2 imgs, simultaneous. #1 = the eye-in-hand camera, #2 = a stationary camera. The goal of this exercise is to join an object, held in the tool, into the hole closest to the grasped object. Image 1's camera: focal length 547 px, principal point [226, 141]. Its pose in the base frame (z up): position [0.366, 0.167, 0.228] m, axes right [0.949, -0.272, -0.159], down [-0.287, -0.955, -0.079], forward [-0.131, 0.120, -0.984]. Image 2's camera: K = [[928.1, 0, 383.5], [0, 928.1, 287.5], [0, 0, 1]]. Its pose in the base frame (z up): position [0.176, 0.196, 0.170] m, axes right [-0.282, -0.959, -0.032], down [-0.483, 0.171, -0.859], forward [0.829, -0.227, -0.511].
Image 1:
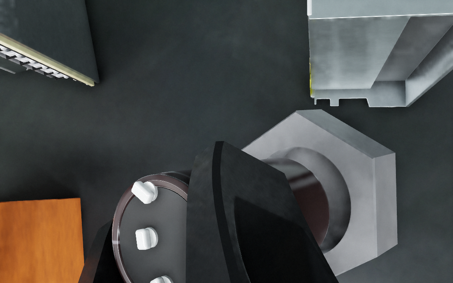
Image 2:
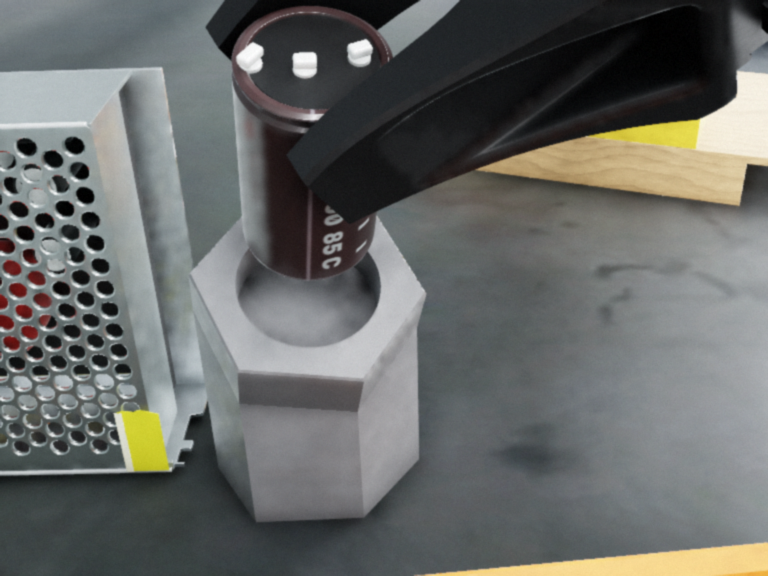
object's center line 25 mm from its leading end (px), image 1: [230, 224]
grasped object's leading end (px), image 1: [283, 209]
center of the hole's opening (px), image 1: [298, 202]
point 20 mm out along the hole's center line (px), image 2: [312, 233]
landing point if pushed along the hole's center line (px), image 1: [310, 200]
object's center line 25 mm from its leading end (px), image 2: [311, 153]
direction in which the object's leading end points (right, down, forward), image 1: [0.58, -0.04, 0.81]
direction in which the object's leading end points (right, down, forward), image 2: [-0.08, 0.54, 0.84]
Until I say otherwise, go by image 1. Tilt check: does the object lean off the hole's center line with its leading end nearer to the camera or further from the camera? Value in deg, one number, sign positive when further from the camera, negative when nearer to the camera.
1
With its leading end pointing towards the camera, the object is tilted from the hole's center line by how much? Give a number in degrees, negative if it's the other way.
-1
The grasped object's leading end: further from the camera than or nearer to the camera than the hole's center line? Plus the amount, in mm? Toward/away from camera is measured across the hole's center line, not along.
nearer, 4.1 mm
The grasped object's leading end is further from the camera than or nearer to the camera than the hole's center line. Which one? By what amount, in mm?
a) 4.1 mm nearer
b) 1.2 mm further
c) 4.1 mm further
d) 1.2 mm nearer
a
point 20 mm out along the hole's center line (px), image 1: [262, 213]
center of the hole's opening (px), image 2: [308, 283]
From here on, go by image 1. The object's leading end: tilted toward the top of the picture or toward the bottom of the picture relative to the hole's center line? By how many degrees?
down, 1 deg
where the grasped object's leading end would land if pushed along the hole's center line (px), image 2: [306, 267]
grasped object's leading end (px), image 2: [309, 228]
